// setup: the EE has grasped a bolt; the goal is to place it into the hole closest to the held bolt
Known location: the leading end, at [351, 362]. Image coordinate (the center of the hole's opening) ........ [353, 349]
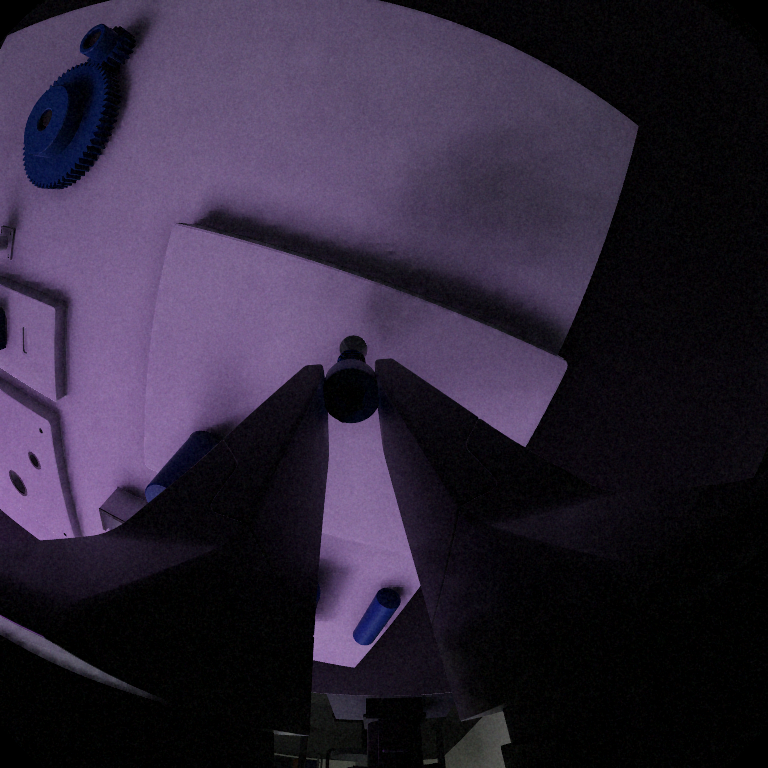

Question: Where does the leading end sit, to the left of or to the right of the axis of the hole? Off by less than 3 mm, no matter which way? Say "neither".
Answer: neither

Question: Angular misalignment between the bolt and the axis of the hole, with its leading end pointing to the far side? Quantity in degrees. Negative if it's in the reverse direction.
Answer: 3

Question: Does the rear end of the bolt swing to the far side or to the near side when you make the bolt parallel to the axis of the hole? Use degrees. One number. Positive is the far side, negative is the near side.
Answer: 3

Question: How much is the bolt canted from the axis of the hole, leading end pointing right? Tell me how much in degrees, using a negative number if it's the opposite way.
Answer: -3

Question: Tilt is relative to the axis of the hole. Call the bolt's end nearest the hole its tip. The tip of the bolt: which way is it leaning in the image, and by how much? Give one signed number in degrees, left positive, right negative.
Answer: 3°

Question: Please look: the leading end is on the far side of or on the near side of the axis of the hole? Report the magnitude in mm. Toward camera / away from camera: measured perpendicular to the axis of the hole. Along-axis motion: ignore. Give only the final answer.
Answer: far side, 0.5 mm
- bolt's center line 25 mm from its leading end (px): [350, 390]
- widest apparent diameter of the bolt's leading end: 29 px
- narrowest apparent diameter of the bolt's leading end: 27 px
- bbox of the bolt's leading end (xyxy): [337, 348, 365, 376]
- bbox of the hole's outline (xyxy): [339, 335, 367, 362]
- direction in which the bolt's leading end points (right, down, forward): [-0.07, -0.31, 0.95]
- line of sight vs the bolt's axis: 15°
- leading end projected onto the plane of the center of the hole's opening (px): [354, 350]
